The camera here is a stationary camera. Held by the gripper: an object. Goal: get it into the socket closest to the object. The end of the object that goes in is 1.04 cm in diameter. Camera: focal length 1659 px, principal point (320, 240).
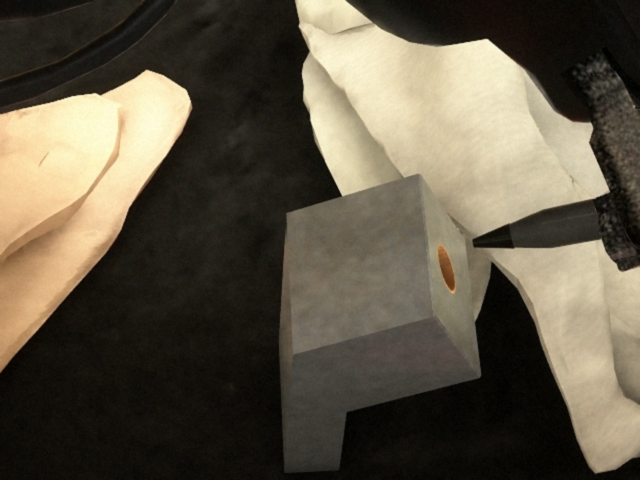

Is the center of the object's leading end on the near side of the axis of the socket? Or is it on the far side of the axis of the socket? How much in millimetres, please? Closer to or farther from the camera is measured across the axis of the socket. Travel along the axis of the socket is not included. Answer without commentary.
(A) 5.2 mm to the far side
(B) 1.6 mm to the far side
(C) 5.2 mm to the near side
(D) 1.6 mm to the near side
C

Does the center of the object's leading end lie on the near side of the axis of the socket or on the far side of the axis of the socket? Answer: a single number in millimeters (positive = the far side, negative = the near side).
-5.2

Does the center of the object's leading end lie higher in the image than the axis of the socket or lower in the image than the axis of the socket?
Higher

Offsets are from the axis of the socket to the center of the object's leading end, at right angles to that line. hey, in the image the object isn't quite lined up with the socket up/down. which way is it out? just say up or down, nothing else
up

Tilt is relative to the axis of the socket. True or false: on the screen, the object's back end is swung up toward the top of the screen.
False

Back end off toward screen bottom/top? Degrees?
Toward screen bottom, 5°

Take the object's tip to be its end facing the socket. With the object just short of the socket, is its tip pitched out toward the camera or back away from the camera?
Out toward the camera

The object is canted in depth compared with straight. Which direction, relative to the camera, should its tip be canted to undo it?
Away from the camera

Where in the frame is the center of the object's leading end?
(473, 243)

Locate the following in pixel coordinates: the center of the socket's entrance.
(446, 268)

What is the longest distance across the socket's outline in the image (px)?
47

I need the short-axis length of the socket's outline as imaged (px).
11

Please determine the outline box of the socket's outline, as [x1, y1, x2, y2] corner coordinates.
[438, 245, 454, 290]

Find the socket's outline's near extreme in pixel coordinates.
(441, 270)

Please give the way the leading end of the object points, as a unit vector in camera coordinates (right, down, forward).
[-0.96, 0.19, 0.20]

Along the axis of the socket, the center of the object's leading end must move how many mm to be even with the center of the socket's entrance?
9.7 mm

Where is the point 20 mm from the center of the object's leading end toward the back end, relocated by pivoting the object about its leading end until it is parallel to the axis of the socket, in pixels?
(548, 221)

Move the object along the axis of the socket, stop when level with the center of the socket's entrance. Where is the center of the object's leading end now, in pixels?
(437, 253)
